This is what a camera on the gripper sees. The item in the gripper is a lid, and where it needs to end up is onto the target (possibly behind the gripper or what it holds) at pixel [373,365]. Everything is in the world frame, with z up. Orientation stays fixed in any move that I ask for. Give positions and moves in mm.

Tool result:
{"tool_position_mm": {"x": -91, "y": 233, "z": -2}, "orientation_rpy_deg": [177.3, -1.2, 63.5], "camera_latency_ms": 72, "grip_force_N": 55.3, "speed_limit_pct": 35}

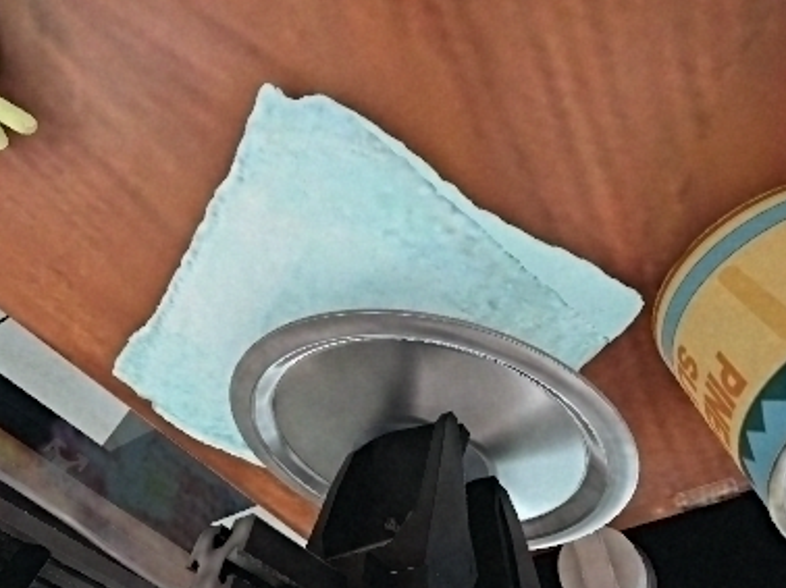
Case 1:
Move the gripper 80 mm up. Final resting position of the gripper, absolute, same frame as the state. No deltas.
{"x": -91, "y": 233, "z": 78}

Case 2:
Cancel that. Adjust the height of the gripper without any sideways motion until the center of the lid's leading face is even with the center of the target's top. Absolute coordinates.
{"x": -91, "y": 233, "z": -21}
